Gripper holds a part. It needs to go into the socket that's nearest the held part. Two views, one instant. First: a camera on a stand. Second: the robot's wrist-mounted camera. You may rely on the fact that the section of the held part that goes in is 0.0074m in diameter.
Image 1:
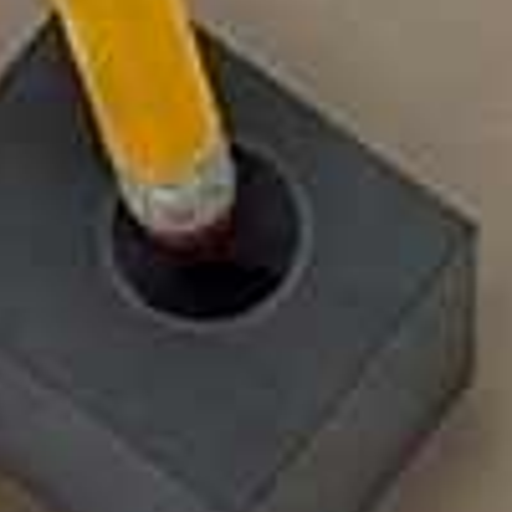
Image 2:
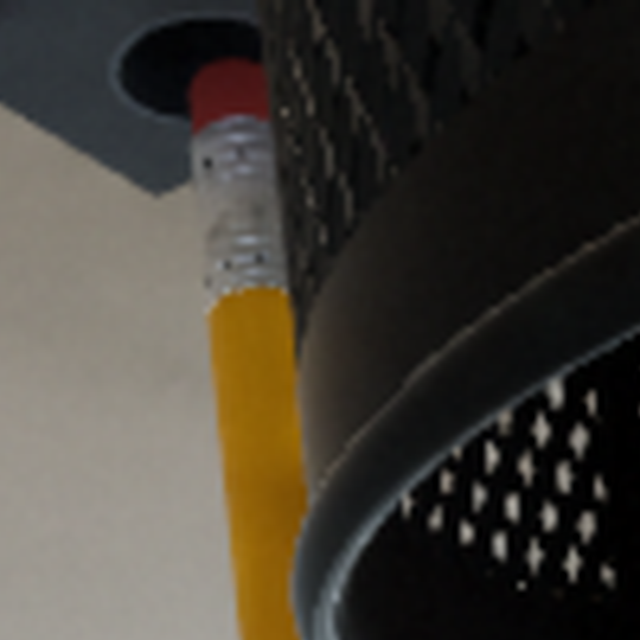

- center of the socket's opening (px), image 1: (205, 230)
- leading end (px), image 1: (185, 199)
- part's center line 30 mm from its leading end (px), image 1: (138, 58)
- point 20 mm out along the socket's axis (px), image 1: (194, 131)
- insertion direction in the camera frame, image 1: [-0.07, 0.41, 0.91]
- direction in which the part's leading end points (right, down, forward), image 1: [-0.02, 0.39, 0.92]
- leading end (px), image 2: (232, 83)
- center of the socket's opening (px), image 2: (204, 70)
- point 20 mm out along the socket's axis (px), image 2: (235, 352)
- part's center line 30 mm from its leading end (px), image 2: (274, 494)
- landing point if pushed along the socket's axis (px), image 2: (230, 62)
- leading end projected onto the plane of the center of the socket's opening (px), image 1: (185, 206)
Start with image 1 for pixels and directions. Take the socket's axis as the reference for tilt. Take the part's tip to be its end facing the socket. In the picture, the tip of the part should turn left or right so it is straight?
left
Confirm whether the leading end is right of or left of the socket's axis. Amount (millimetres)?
left, 1.1 mm
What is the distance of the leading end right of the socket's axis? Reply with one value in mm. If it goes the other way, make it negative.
-1.1
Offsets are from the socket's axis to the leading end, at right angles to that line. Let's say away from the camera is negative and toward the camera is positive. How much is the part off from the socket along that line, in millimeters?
-1.9 mm
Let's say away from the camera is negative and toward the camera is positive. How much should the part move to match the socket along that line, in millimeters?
+1.9 mm
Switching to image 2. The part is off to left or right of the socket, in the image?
Right
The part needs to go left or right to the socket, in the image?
Left
